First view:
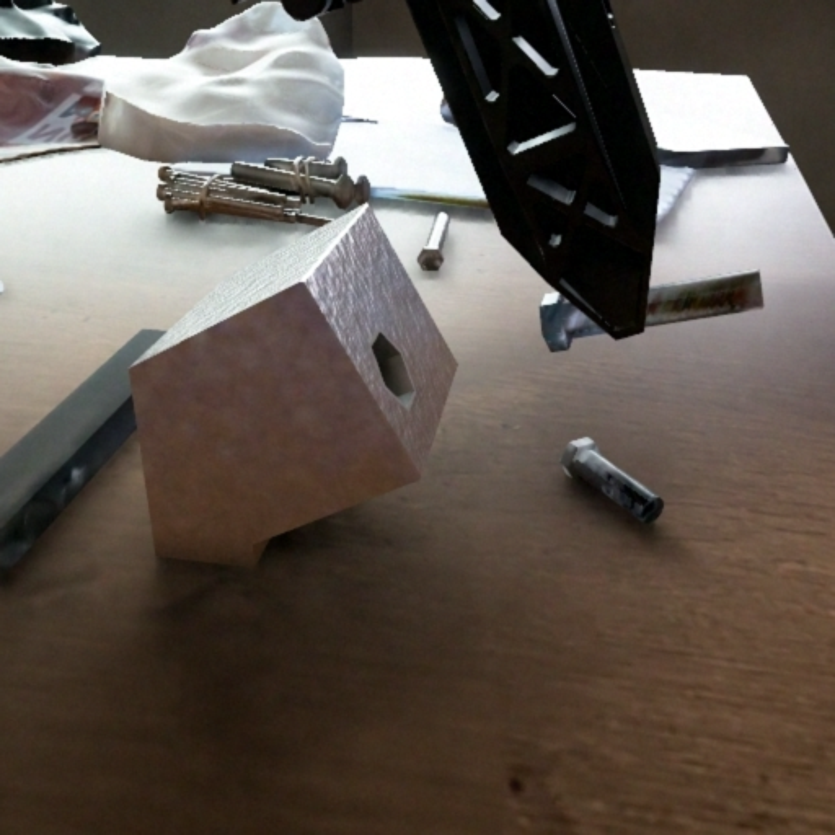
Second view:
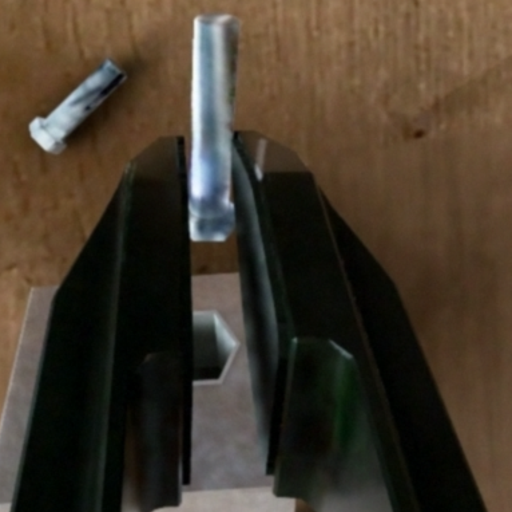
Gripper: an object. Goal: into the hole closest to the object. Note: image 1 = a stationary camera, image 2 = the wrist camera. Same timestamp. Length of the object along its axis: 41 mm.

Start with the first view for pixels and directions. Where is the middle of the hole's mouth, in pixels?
(393, 369)
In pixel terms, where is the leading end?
(546, 323)
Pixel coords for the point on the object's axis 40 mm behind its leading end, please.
(757, 289)
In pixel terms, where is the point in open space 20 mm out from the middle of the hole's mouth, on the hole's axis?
(474, 333)
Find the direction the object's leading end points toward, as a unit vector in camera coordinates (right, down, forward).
[-0.92, 0.12, 0.38]
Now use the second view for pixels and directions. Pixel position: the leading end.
(207, 225)
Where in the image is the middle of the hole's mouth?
(197, 346)
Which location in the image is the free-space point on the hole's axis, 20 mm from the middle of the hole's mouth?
(190, 290)
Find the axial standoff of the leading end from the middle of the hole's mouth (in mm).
35 mm
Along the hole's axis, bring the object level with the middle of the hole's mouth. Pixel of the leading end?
(217, 333)
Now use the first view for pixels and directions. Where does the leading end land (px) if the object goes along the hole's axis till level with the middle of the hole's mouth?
(395, 389)
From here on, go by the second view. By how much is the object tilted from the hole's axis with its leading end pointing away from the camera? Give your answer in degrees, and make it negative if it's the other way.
-12
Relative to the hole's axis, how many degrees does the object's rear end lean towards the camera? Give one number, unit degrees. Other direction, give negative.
-12
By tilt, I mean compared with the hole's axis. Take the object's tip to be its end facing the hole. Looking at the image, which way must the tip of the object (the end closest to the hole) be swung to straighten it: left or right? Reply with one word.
right
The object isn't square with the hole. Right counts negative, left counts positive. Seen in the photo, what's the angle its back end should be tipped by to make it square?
7°
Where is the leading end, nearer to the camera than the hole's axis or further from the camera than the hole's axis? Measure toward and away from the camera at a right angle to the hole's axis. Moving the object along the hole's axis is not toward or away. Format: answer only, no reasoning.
Further
